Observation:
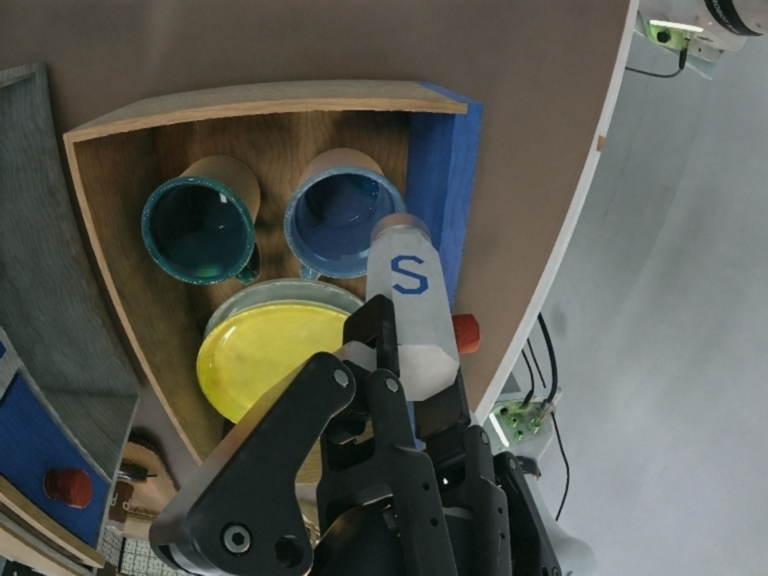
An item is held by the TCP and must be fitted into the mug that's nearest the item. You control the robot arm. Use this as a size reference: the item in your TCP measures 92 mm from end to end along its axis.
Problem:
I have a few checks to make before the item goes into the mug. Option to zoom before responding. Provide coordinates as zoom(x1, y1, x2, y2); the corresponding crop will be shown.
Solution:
zoom(190, 100, 560, 470)
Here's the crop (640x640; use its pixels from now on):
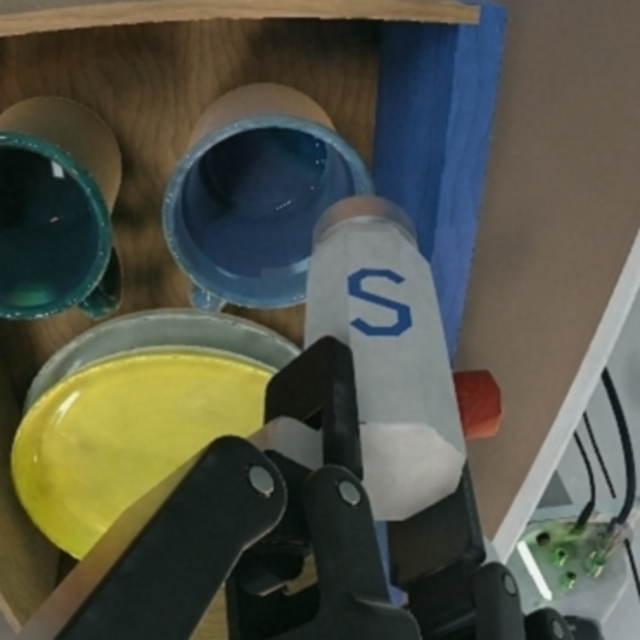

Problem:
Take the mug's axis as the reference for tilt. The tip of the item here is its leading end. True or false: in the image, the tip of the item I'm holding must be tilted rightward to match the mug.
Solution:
False

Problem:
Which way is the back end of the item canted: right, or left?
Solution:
It's canted left.

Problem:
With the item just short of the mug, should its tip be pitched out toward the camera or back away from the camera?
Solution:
Back away from the camera

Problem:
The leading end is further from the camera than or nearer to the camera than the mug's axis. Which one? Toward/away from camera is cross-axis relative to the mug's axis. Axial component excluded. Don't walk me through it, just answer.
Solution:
Nearer
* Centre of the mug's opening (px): [270, 219]
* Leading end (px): [363, 236]
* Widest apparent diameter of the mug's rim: 196 px
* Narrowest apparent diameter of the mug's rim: 174 px
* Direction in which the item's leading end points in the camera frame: [-0.01, -0.64, 0.76]
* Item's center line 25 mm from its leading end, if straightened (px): [379, 278]
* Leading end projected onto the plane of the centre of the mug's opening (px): [348, 195]
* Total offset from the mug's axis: 28.8 mm
